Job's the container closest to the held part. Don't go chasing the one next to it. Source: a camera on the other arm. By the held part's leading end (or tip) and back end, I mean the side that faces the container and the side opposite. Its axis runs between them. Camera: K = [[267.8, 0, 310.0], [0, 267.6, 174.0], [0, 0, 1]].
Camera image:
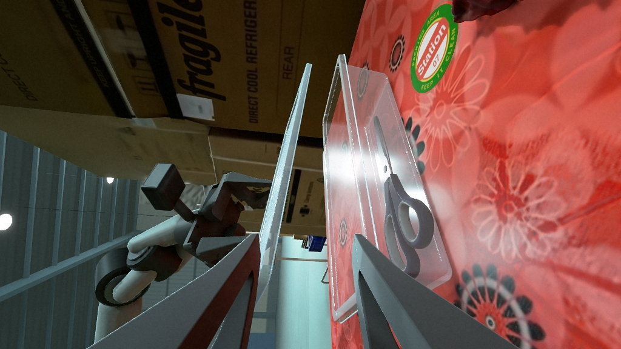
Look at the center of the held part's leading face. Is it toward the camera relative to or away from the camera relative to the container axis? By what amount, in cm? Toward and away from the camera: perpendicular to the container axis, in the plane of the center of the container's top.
Can't tell exactly from this view: somewhere between 0.20 cm toward and 1.90 cm away. A closer look or another angle would help.
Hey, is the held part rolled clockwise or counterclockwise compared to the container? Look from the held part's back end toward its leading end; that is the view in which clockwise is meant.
Counterclockwise
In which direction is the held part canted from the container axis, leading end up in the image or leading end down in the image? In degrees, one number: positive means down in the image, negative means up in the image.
11
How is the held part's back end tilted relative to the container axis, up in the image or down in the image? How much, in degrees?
Up, 11°
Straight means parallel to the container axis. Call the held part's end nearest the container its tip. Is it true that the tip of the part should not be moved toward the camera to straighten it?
No
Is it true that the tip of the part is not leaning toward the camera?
Yes
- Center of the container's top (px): (336, 167)
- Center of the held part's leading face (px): (284, 169)
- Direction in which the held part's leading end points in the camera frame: [0.95, 0.27, 0.16]
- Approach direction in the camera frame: [0.99, 0.09, 0.12]
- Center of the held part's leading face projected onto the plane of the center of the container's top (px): (334, 173)
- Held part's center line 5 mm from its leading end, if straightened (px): (280, 168)
